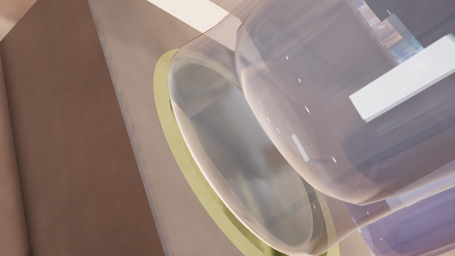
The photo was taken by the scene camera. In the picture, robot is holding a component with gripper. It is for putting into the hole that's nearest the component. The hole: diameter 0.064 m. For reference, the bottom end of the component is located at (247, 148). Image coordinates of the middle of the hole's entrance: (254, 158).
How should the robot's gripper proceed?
Move the component 3.1 mm toward the bottom of the picture and 4.0 mm to the far side. Then guide it straight in.
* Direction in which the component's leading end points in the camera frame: [-0.72, 0.56, 0.41]
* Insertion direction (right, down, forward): [-0.71, 0.57, 0.42]
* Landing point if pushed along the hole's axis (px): (242, 152)
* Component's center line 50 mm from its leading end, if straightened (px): (419, 29)
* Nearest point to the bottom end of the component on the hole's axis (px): (258, 155)
